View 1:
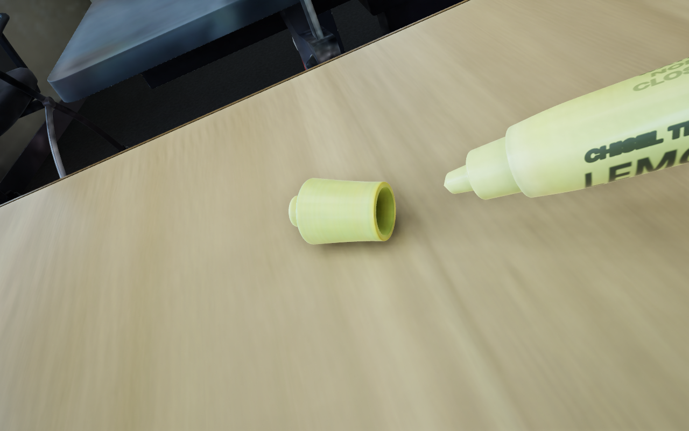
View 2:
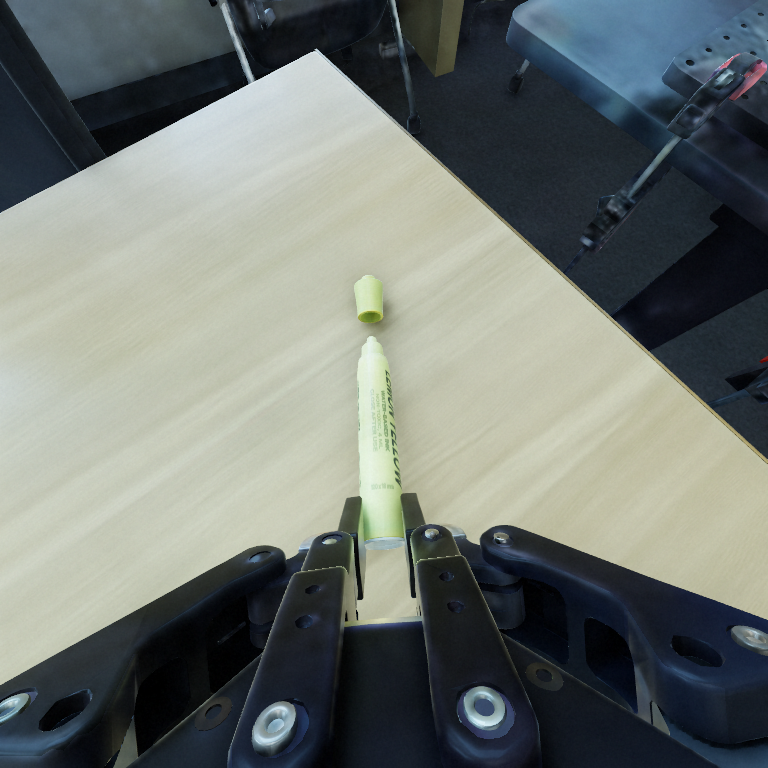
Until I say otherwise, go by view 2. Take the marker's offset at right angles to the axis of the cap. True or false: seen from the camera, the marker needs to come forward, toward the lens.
False

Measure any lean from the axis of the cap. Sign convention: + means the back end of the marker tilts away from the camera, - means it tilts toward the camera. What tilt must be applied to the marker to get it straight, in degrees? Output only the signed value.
+19.0

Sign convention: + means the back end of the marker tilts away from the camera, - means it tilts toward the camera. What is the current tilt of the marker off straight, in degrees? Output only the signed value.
-19.0

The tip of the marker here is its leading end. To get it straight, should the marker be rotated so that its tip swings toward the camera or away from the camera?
Toward the camera
